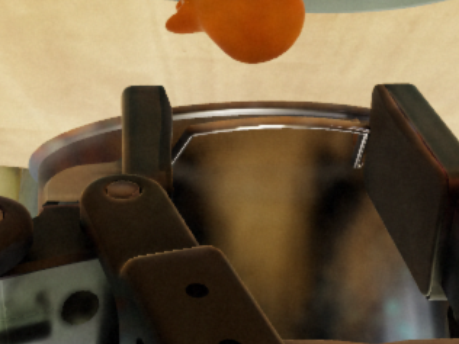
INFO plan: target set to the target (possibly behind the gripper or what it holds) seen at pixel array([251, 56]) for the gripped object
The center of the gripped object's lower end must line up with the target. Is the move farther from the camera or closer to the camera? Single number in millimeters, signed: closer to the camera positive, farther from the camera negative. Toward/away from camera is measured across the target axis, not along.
+11.2
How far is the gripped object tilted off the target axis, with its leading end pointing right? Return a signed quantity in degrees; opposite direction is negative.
-7
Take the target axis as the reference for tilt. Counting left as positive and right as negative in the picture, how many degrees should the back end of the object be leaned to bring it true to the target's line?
7°
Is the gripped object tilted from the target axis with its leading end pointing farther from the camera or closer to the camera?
farther
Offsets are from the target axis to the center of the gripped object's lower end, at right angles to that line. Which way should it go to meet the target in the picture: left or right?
Right
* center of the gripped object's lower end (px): [230, 161]
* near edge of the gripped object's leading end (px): [229, 98]
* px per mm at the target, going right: 4.4
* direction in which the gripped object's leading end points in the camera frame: [-0.02, -0.95, 0.31]
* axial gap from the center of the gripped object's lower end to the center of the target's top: 23.0 mm
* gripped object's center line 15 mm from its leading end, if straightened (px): [226, 225]
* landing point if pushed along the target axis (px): [236, 68]
